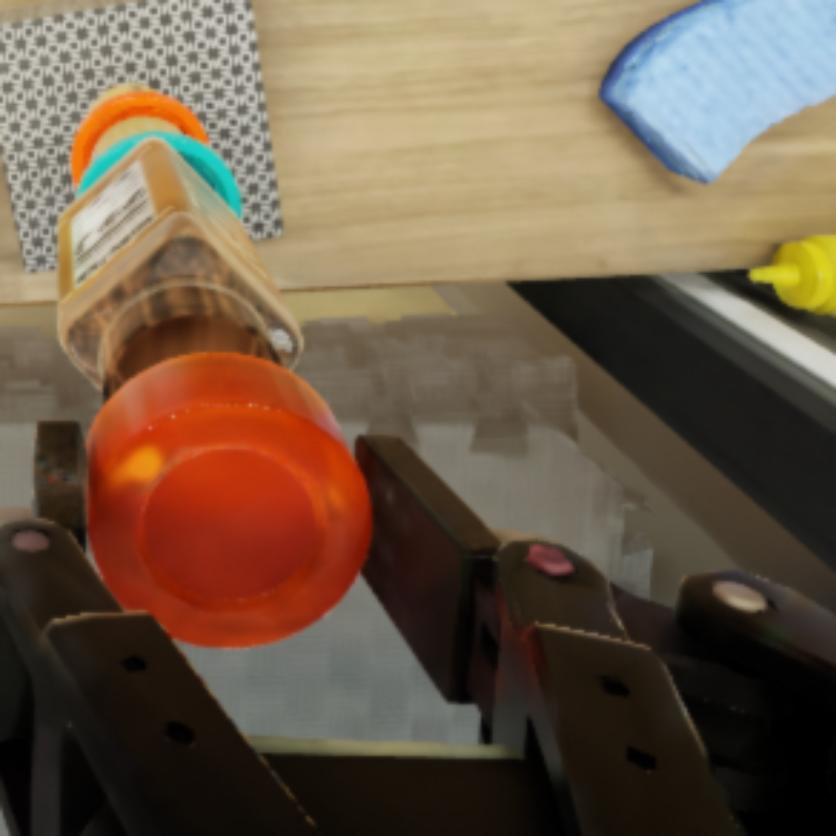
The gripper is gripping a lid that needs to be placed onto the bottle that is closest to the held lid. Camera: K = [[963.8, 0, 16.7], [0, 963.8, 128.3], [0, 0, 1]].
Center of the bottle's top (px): (194, 393)
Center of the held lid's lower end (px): (213, 472)
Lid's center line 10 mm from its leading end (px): (224, 509)
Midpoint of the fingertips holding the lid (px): (211, 476)
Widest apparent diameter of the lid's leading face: 265 px
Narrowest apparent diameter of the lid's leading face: 234 px
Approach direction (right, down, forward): [0.04, -0.24, 0.97]
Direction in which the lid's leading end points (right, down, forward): [0.02, -0.23, 0.97]
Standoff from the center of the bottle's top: 34.1 mm
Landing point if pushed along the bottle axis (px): (186, 374)
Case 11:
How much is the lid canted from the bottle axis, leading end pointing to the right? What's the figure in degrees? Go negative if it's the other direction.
-1
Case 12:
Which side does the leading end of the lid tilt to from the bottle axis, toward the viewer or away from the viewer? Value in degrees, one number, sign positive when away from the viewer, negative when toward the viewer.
0
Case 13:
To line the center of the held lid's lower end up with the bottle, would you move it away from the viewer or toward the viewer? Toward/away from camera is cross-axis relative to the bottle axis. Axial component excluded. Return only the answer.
Away
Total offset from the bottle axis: 4.6 mm
